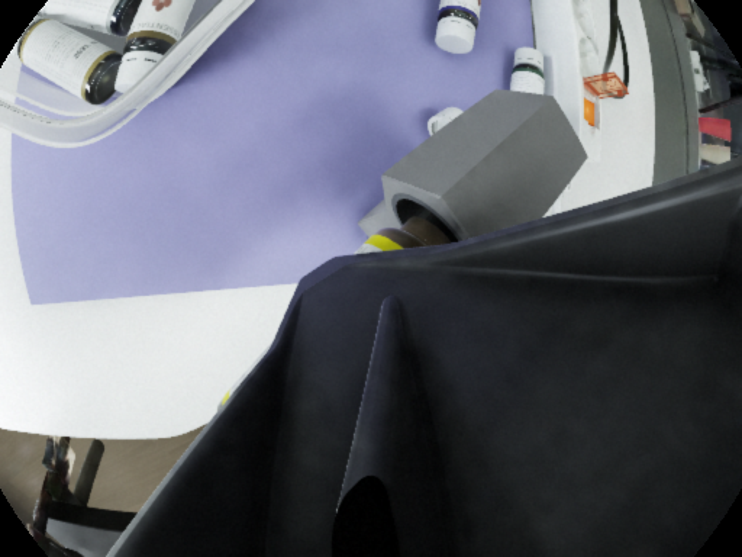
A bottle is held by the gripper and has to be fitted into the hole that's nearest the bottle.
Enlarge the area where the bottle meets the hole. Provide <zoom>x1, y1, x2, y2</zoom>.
<zoom>360, 180, 530, 350</zoom>
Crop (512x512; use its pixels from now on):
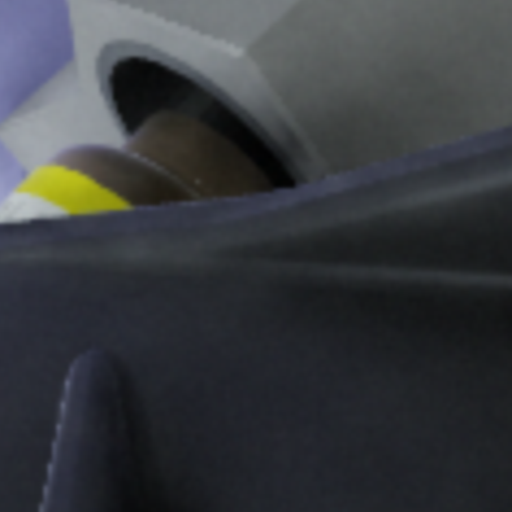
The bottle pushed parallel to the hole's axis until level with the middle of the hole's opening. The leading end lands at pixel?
(233, 162)
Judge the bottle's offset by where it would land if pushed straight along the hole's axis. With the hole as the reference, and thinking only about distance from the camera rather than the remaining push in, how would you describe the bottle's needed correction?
Further from the camera
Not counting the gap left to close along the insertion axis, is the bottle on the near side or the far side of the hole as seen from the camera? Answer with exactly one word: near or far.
near
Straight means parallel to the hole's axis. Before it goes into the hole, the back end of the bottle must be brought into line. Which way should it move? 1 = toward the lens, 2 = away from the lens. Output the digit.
2
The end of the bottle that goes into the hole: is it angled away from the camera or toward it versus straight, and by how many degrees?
Away from the camera, 4°
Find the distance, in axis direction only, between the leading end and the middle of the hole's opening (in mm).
2.4 mm
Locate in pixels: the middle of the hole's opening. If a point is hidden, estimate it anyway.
(215, 177)
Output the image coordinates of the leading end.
(215, 179)
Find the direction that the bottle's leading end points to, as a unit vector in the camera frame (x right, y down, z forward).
[0.67, -0.72, 0.17]
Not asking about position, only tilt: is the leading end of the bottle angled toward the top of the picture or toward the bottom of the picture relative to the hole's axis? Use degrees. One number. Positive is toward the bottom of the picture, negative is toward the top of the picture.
-4
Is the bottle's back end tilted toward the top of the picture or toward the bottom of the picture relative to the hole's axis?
down
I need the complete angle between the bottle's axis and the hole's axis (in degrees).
6°
